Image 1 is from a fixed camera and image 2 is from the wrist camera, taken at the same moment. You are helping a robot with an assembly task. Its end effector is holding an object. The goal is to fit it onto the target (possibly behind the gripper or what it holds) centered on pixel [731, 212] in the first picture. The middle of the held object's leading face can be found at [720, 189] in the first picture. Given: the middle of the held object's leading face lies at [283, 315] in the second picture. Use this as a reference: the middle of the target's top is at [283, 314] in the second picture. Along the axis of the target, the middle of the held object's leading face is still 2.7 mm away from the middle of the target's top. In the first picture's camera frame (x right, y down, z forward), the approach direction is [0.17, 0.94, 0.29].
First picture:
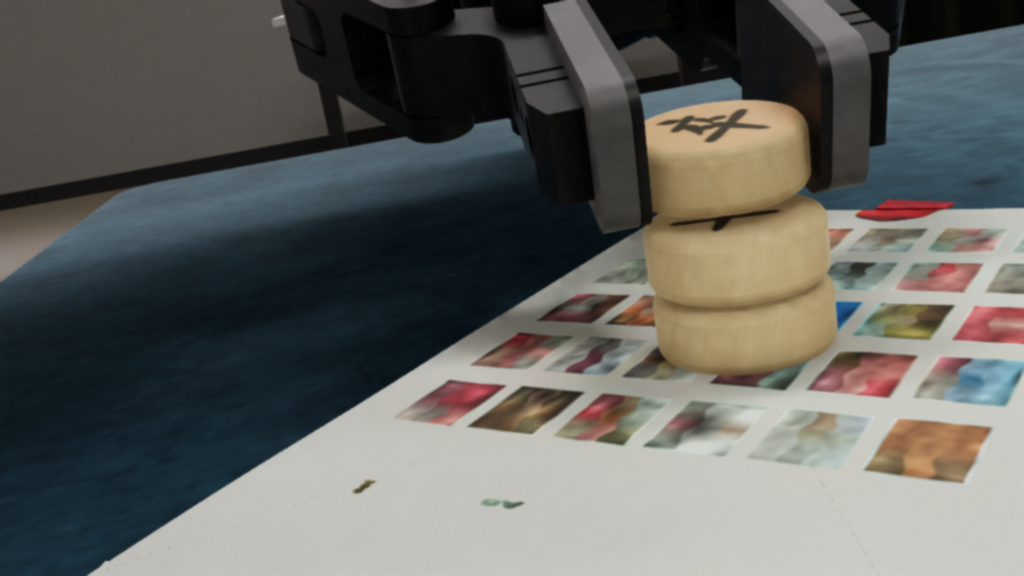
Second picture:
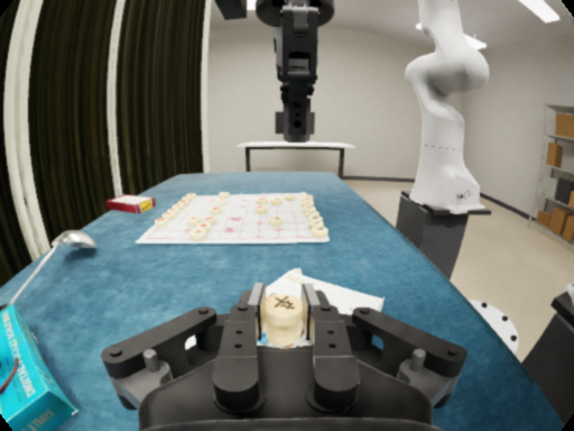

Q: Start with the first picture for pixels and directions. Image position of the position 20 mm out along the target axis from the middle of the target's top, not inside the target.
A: [715, 69]
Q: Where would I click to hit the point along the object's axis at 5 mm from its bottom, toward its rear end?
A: [716, 155]
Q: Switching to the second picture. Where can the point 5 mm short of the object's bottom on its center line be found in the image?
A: [283, 309]
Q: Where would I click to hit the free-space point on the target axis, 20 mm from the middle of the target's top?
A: [282, 291]
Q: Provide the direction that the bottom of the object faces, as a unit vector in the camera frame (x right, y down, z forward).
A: [-0.01, 0.97, 0.25]
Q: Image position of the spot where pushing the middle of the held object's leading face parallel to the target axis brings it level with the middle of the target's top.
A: [283, 318]
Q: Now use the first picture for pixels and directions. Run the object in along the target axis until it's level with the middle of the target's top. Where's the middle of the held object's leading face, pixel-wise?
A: [722, 207]
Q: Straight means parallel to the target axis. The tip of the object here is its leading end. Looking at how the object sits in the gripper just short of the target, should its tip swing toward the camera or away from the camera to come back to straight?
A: Its tip should swing 6° toward the camera.
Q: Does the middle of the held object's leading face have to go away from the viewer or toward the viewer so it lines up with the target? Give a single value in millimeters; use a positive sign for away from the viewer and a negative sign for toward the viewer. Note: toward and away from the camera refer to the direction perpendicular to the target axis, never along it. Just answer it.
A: -3.7
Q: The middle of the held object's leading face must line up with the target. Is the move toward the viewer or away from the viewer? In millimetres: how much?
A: 3.7 mm toward
